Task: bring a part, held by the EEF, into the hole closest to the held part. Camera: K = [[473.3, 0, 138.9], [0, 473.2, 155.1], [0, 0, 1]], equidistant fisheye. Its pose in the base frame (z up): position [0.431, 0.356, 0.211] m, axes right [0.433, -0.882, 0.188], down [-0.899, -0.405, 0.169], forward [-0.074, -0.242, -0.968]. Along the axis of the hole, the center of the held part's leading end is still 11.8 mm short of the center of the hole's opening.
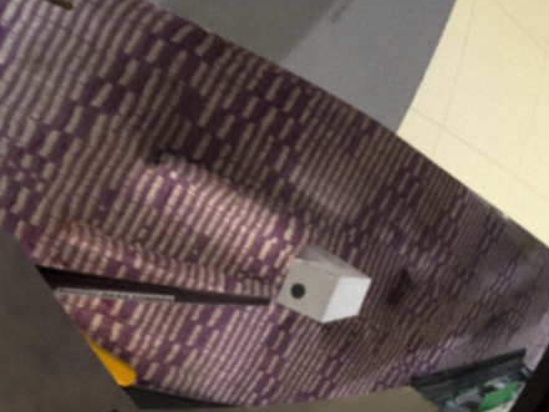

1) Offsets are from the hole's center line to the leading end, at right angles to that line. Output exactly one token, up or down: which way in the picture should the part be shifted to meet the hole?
up
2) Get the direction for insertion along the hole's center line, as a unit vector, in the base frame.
[0.00, -0.84, -0.55]
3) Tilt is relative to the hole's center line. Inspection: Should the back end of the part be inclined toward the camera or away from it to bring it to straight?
The back end should be inclined 6° toward the camera.
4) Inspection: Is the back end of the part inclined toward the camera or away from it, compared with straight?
The back end is inclined 6° away from the camera.
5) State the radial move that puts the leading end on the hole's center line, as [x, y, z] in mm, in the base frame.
[6.9, -2.3, 3.5]
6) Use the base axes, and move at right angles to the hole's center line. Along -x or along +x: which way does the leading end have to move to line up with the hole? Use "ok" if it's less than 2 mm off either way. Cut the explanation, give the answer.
+x
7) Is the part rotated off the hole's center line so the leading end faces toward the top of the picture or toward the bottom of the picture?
Down
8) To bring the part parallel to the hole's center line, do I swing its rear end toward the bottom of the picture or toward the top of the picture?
Down
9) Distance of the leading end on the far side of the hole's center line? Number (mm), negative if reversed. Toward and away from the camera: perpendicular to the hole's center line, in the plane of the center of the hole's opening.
+7.2
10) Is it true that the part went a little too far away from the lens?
Yes
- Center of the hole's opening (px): x=297, y=291
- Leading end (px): x=268, y=301
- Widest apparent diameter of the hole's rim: 14 px
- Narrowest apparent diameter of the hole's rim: 13 px
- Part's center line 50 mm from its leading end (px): x=179, y=295
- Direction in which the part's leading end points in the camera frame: [0.71, 0.27, 0.65]
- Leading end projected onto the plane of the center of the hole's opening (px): x=280, y=301
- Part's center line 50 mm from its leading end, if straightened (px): x=194, y=303
